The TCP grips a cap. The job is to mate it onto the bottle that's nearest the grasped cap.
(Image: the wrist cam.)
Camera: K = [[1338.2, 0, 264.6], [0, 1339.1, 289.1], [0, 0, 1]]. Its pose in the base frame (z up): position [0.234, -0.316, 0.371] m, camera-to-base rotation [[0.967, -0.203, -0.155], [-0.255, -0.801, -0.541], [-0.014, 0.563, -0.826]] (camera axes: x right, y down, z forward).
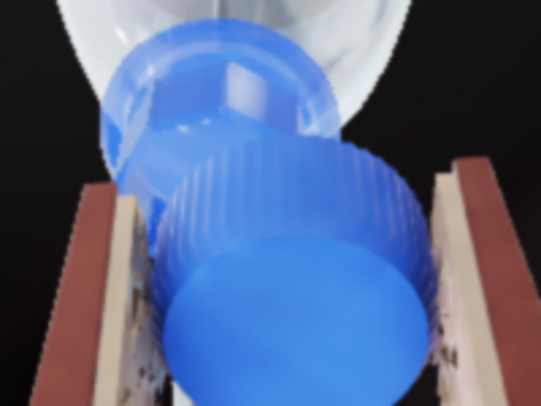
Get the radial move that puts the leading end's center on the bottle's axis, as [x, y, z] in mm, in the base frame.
[-9.7, 0.2, 0.0]

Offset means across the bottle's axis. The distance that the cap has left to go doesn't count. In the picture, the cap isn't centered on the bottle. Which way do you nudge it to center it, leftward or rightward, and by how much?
Leftward, 9.3 mm

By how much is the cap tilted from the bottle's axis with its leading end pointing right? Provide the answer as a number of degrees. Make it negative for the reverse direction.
-1

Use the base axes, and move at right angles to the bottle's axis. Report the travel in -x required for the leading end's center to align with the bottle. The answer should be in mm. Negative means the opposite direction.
9.7

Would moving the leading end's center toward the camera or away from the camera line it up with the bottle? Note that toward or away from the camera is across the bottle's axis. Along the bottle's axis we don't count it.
Away

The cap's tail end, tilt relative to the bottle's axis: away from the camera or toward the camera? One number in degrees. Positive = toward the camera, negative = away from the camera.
-3

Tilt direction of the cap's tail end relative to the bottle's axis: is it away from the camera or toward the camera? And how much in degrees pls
Away, 3°

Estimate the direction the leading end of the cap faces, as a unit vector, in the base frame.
[0.00, 0.06, -1.00]

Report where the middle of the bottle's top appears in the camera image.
(214, 197)

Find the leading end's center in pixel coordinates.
(292, 250)

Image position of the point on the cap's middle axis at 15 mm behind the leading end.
(295, 336)

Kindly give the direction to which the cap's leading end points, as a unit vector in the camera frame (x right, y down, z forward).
[-0.01, -0.61, 0.79]

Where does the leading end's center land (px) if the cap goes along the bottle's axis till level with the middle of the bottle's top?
(291, 181)

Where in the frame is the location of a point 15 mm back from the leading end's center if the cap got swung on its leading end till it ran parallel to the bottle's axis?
(292, 329)
